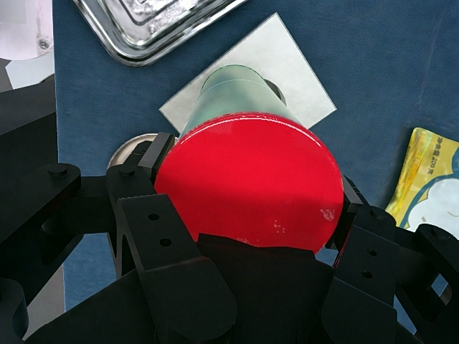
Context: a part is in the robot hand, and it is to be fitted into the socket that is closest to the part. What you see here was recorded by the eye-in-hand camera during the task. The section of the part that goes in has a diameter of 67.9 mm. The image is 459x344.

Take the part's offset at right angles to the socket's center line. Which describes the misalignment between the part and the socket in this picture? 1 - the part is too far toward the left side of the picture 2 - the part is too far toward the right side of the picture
1
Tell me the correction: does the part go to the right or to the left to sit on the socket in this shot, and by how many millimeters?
To the right, 20 millimeters
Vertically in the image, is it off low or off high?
High
